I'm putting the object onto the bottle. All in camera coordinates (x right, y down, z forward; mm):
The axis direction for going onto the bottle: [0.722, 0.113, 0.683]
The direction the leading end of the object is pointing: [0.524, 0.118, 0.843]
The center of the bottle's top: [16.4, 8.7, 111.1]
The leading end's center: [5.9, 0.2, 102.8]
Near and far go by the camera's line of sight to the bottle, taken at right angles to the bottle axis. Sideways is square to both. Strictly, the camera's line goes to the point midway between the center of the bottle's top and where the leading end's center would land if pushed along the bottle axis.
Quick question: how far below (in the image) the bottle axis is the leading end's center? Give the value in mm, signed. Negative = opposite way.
-6.9
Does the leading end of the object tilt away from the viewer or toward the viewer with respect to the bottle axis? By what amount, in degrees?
away, 14.6°
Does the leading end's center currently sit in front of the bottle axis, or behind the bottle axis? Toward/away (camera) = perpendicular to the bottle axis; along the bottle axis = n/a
behind
